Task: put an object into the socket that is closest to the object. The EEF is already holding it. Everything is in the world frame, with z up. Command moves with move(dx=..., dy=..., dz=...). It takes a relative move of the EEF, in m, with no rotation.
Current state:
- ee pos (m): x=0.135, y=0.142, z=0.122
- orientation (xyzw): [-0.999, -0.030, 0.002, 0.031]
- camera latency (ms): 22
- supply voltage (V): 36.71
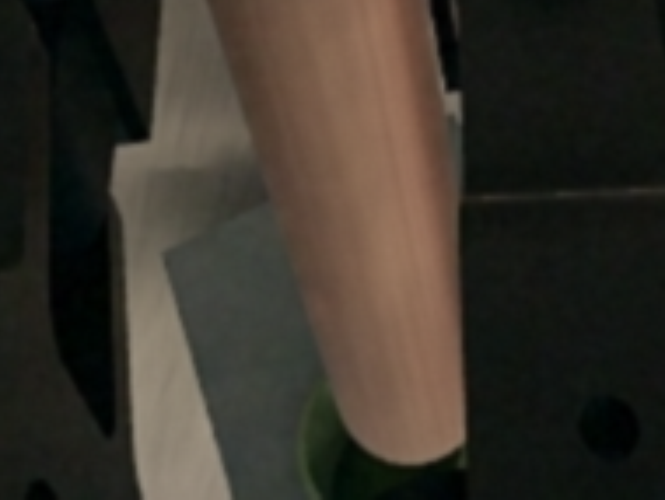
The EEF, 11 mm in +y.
move(dx=0.000, dy=0.011, dz=0.000)
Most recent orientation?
[-0.999, -0.030, 0.002, 0.031]
